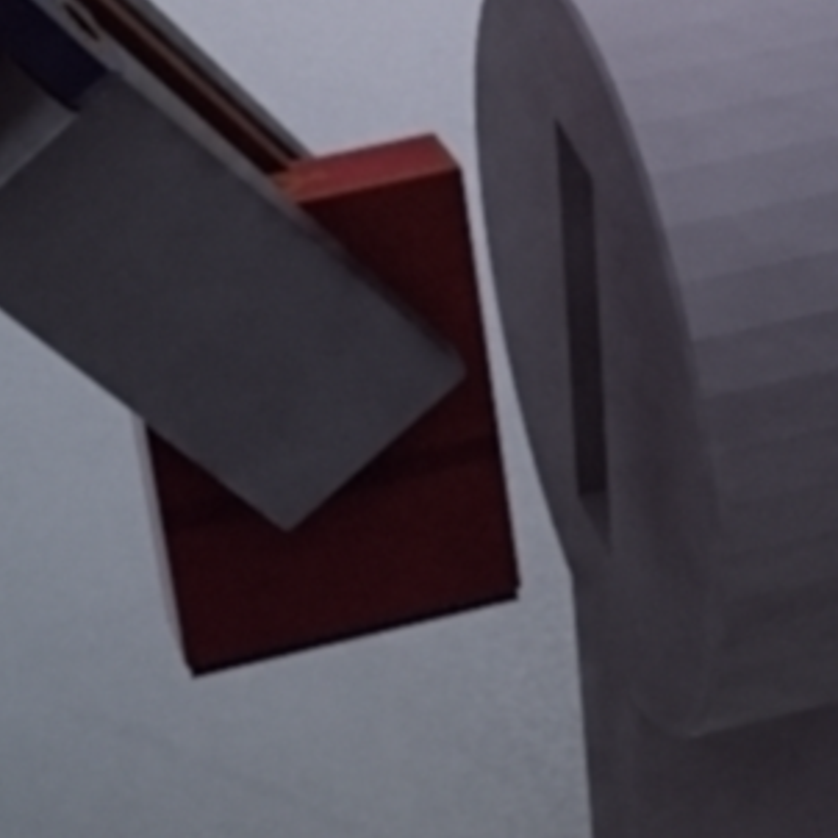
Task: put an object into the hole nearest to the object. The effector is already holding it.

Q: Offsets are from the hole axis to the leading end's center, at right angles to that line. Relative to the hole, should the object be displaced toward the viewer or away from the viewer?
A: Away from the viewer
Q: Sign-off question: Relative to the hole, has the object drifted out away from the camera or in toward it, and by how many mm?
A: In toward the camera, 11.1 mm
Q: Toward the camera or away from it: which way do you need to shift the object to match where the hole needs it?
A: Away
